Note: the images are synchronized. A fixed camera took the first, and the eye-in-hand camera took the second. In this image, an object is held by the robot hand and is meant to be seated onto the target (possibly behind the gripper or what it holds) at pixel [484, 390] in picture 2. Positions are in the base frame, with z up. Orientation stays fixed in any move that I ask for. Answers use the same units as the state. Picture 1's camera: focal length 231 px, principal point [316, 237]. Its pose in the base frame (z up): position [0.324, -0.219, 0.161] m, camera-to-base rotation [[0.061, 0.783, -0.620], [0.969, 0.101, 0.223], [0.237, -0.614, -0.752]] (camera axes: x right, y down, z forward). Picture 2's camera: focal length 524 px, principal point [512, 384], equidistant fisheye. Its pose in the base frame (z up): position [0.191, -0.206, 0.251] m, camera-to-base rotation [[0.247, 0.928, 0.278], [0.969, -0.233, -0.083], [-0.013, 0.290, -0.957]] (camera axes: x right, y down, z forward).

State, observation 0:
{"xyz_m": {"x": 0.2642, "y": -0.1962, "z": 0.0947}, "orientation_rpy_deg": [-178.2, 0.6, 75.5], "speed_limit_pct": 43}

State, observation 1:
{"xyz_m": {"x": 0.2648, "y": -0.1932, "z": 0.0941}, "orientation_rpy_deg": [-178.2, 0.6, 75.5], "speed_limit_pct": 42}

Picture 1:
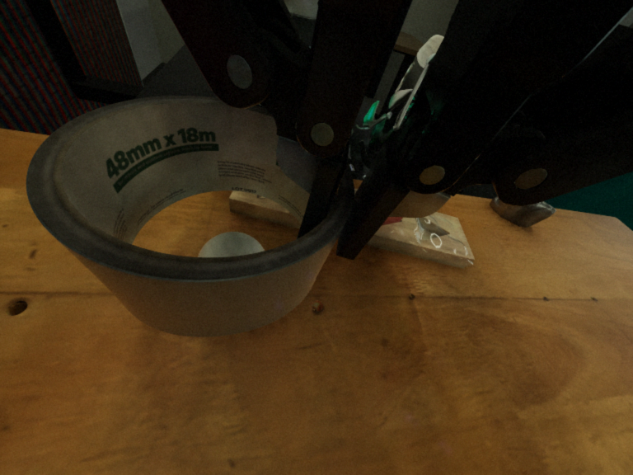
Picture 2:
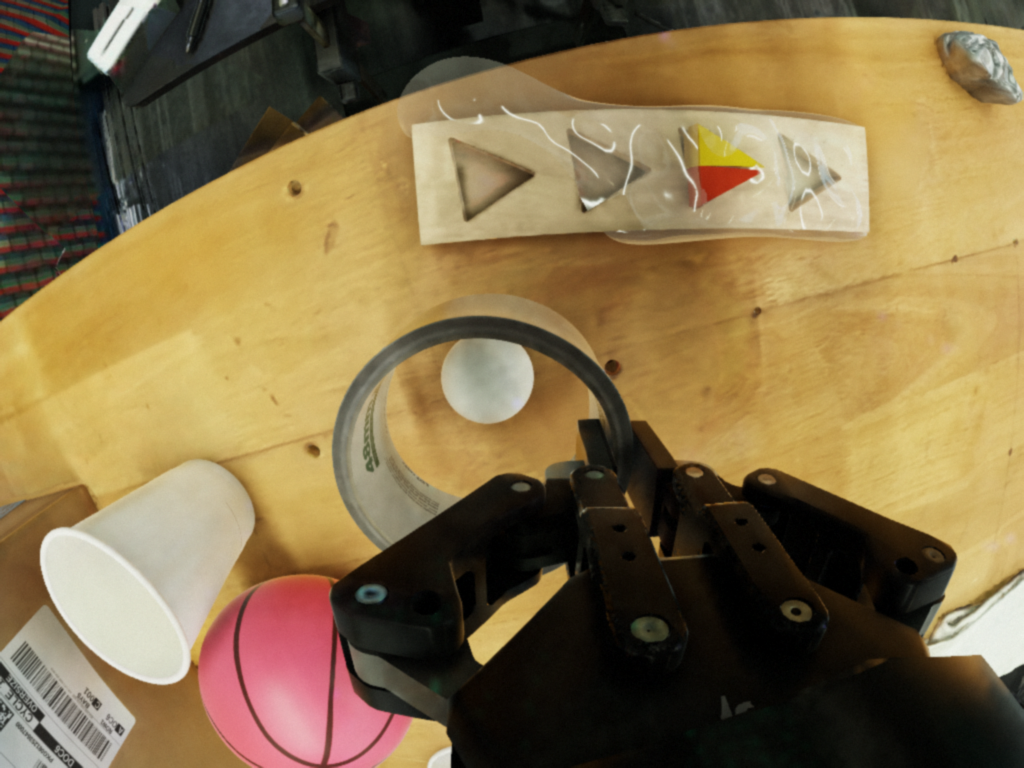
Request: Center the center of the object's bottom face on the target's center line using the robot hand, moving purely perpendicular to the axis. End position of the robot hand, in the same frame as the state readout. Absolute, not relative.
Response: {"x": 0.2601, "y": -0.1928, "z": 0.0941}
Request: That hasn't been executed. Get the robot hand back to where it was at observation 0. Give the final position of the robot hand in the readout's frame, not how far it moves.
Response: {"x": 0.2642, "y": -0.1962, "z": 0.0947}
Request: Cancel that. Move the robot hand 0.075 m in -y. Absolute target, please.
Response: {"x": 0.2648, "y": -0.2682, "z": 0.0941}
